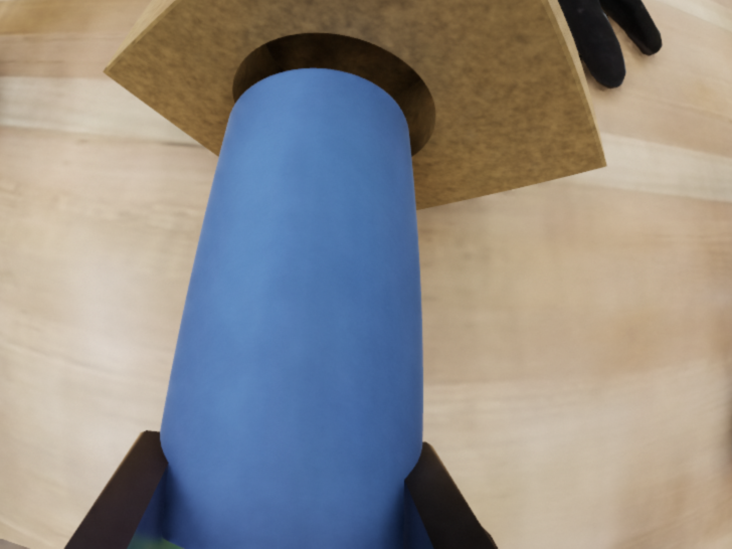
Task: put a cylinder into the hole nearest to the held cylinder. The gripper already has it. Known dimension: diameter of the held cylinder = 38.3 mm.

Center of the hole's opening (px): (331, 113)
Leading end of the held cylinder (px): (318, 135)
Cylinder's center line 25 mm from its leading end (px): (309, 239)
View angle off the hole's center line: 51°
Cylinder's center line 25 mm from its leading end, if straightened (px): (291, 242)
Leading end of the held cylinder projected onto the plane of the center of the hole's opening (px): (321, 121)
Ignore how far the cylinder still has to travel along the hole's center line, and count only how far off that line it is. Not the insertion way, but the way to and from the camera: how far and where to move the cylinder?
3.6 mm closer to the camera
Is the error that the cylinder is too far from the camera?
Yes
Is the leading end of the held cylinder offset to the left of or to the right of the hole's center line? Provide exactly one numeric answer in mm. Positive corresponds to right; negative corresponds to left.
-1.8
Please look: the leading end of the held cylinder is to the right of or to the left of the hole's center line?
Left
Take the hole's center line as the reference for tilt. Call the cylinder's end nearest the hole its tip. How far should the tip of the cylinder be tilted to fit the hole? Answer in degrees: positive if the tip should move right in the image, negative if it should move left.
+7°
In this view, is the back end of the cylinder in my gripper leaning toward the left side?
No
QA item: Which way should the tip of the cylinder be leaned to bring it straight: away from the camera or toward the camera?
The tip should be leaned 6° toward the camera.
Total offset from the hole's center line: 4.0 mm
